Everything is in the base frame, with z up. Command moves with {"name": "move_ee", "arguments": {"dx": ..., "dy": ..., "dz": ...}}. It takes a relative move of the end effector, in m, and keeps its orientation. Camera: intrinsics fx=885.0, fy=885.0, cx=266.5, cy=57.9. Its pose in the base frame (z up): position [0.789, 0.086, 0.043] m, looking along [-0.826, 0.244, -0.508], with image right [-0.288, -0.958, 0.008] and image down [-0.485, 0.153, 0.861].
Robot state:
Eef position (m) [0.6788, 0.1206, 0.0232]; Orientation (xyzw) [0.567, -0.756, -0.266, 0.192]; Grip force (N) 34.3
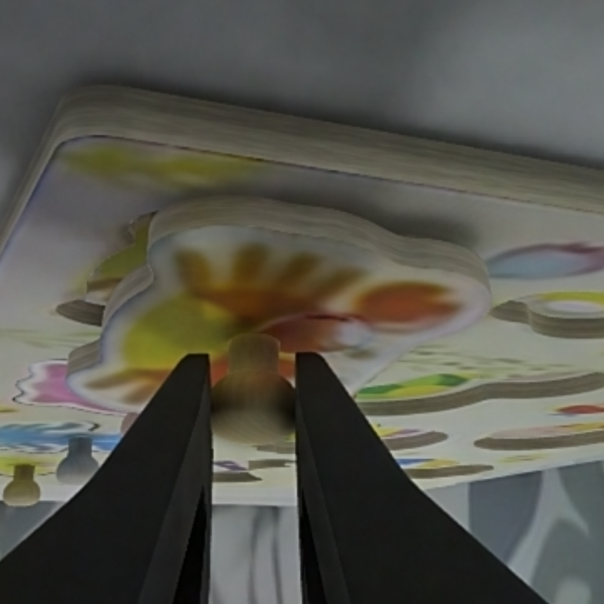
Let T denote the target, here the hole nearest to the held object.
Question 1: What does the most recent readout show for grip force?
34.3 N

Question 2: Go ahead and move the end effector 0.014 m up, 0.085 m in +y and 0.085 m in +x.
{"name": "move_ee", "arguments": {"dx": 0.0850, "dy": 0.0850, "dz": 0.0140}}

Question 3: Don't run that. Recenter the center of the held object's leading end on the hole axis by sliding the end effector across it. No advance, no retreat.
{"name": "move_ee", "arguments": {"dx": -0.0053, "dy": 0.0049, "dz": 0.0000}}
